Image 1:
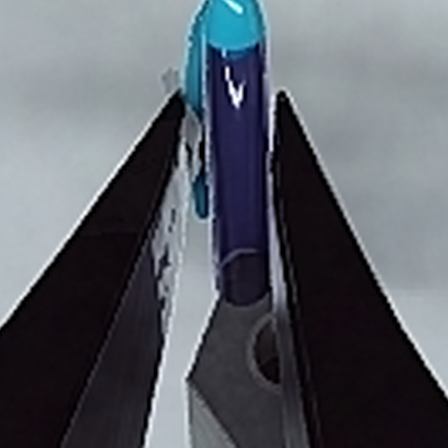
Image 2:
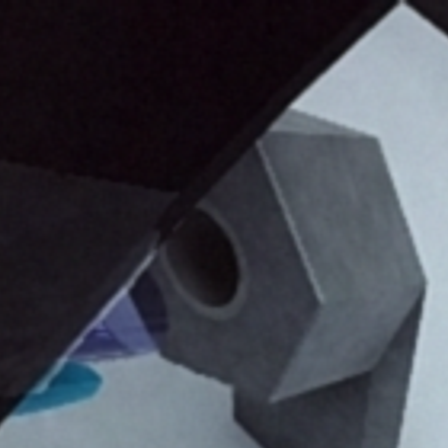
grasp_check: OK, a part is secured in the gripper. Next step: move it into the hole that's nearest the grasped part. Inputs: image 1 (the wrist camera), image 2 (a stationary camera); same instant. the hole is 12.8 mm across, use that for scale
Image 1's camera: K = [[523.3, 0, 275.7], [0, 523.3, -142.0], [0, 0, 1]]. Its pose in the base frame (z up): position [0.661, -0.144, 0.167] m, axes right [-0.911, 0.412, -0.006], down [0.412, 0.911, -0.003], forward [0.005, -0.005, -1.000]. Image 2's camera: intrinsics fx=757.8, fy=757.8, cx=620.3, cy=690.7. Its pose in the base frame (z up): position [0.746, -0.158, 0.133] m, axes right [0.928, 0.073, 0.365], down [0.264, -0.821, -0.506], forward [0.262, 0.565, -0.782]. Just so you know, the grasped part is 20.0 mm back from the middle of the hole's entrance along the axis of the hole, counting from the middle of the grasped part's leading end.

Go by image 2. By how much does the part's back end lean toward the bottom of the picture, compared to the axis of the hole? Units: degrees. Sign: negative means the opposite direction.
-4
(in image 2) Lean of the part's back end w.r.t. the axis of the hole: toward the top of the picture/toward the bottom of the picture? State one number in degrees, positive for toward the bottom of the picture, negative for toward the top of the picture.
-4
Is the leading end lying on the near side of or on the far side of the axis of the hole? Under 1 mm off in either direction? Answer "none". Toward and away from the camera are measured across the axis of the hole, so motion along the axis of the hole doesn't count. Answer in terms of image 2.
Near side
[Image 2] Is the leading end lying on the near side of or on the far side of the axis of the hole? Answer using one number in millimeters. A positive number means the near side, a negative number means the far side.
7
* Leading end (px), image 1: (243, 274)
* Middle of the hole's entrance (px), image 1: (284, 348)
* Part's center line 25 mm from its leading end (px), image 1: (240, 176)
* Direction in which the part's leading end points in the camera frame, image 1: [0.01, 0.96, 0.28]
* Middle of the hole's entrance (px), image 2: (201, 258)
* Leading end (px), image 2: (128, 303)
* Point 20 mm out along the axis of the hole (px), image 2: (74, 271)
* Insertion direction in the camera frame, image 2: [0.35, -0.53, 0.77]
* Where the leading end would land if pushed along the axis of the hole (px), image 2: (247, 285)
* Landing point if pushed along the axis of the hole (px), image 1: (246, 352)
